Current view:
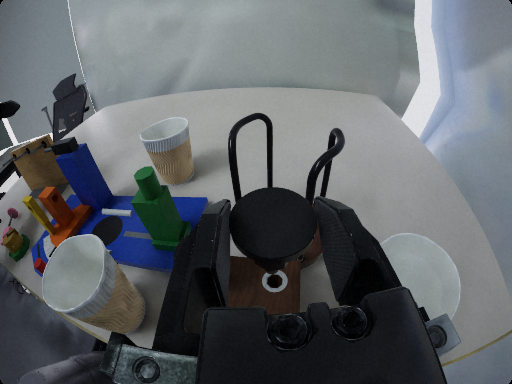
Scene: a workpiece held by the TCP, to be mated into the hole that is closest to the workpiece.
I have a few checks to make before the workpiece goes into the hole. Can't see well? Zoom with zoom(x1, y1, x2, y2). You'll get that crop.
zoom(210, 230, 310, 330)
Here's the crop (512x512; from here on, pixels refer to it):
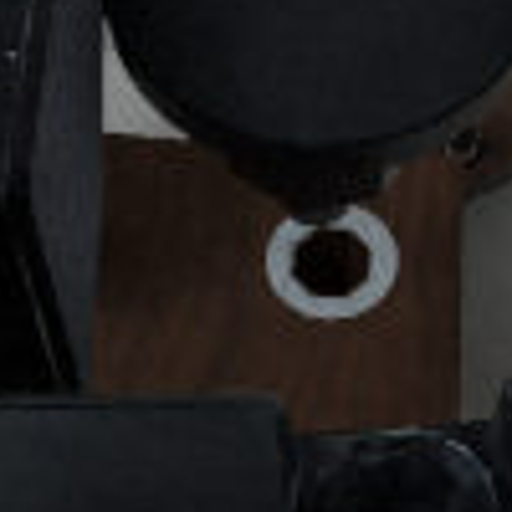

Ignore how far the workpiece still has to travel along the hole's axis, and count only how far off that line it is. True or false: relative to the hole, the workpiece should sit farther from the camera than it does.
True

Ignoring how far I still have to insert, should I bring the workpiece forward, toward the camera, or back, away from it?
I should bring it back.

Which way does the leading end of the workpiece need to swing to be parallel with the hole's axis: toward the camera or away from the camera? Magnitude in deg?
toward, 4°

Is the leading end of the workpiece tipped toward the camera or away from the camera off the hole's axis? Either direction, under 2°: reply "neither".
away
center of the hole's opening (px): (332, 259)
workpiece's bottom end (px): (315, 202)
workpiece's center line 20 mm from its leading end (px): (317, 135)
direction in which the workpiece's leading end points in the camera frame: [0.05, 0.69, 0.72]
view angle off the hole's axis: 25°
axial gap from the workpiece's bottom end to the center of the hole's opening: 27 mm
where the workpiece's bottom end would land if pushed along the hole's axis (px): (315, 284)
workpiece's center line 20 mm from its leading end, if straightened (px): (315, 123)
